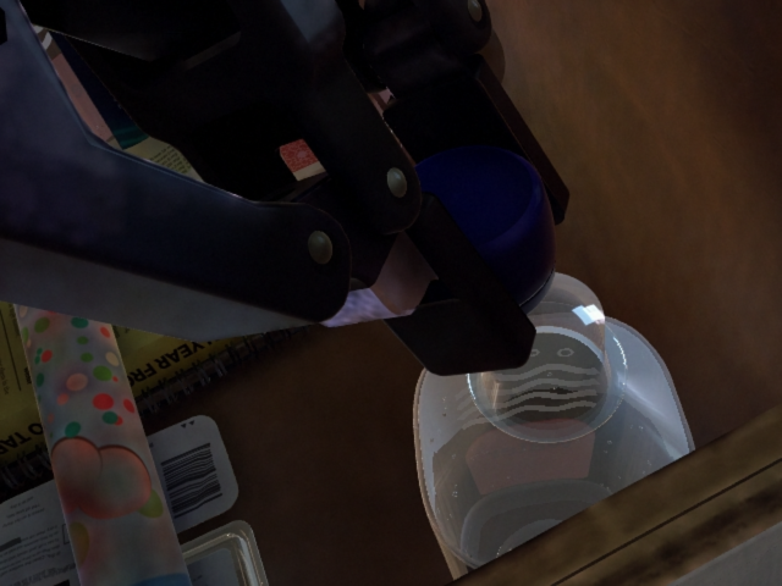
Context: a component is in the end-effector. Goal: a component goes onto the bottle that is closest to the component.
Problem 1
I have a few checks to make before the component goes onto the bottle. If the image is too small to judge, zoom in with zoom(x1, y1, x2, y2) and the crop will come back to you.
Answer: zoom(360, 110, 740, 490)
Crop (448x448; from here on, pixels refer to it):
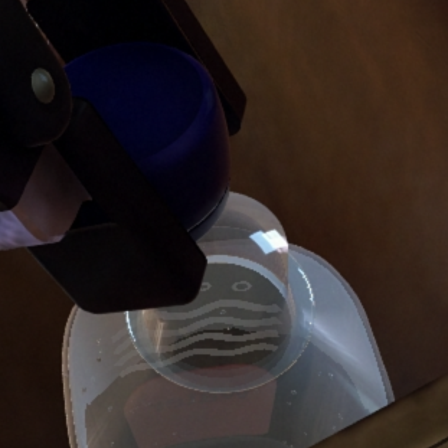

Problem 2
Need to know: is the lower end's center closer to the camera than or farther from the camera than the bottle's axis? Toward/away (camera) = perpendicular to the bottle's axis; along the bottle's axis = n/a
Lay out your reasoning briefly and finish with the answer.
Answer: Lower end at [143, 195], bottle at [215, 247]
Gap along the axis ≈ 3.9 mm
Pushed straight on, it lands at [145, 209]
Its miss has a component of 44.5 px farther from the camera
Scale that way ≈ 5.0 px/mm
Offset = 44.5 / 5.0 = 8.9 mm
Final answer: farther

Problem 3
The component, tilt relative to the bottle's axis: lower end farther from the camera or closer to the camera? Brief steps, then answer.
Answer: Lower end at [143, 195]
20 mm back along its center line: [118, 110]
If it were straight, that would be at [132, 116]
The difference has a component of 7.7 px farther from the camera
At about 5.06 px/mm, that's 7.7 / 5.06 = 1.5 mm
Its top leans asin(1.5 / 20) = 4° that way, so its lower end points closer to the camera
Final answer: closer

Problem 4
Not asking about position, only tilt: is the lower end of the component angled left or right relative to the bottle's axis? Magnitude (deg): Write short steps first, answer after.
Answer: Lower end at [143, 195]
20 mm back along its center line: [118, 110]
If it were straight, that would be at [132, 116]
The difference has a component of 12.9 px left
At about 6.75 px/mm, that's 12.9 / 6.75 = 1.9 mm
Its top leans asin(1.9 / 20) = 5° that way, so its lower end points right
Final answer: 5° right

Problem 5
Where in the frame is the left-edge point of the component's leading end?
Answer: [59, 208]

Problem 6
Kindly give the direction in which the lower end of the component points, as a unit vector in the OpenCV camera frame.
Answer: [0.27, 0.62, 0.74]
